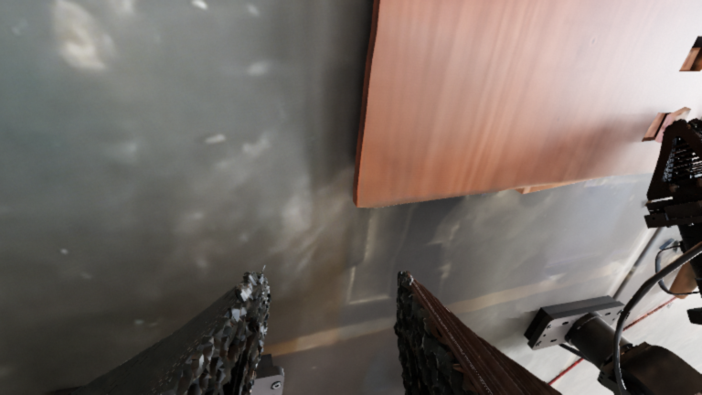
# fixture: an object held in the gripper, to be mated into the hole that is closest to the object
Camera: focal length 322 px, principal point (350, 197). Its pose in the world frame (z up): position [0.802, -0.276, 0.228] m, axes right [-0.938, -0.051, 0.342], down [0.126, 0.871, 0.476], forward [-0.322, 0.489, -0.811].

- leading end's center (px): (669, 124)
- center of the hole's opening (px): (659, 126)
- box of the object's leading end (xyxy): [654, 106, 685, 141]
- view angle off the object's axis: 66.1 deg
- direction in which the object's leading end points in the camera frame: [-0.31, -0.58, 0.75]
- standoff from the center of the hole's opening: 6.8 mm
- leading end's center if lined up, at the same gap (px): (666, 128)
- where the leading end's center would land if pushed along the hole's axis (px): (661, 122)
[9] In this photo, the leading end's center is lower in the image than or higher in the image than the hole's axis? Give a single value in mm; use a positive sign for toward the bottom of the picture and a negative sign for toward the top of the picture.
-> -4.4
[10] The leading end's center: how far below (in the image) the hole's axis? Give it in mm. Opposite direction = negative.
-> -4.4
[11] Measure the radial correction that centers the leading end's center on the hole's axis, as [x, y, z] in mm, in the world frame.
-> [-0.1, 4.5, 0.0]
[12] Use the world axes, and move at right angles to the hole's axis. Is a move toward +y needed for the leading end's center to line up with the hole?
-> yes
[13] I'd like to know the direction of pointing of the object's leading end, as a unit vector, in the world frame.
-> [-0.02, -0.13, -0.99]
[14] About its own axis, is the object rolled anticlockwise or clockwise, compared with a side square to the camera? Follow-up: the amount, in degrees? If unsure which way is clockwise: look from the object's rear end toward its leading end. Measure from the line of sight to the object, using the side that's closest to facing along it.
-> anticlockwise, 33.4 deg
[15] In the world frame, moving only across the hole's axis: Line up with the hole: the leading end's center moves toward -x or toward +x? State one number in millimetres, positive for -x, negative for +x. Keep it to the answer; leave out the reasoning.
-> 0.1
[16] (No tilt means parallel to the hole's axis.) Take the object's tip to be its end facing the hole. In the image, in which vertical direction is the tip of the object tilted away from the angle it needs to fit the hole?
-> Up
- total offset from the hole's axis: 4.5 mm
